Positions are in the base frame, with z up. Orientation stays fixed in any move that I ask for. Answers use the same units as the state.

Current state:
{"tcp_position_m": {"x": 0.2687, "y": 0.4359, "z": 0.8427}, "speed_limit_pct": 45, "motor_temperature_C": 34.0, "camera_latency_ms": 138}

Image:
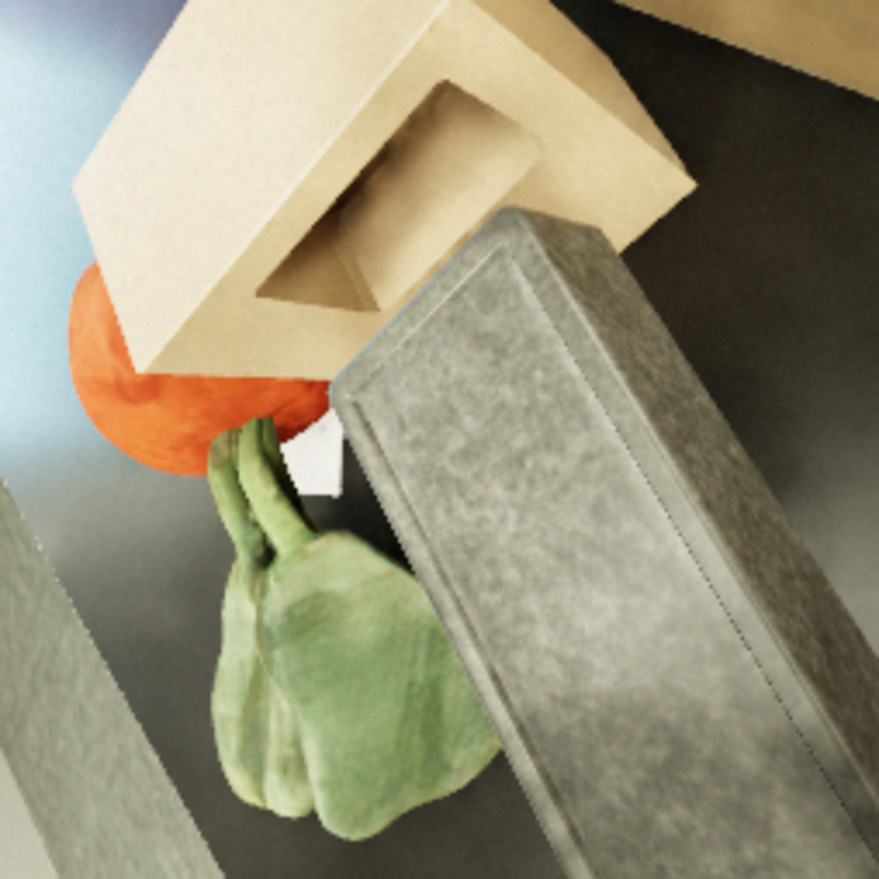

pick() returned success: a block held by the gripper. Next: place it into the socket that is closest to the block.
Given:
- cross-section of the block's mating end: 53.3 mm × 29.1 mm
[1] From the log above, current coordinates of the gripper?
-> {"x": 0.2687, "y": 0.4359, "z": 0.8427}
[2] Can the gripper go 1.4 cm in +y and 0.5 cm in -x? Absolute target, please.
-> {"x": 0.2637, "y": 0.4499, "z": 0.8427}
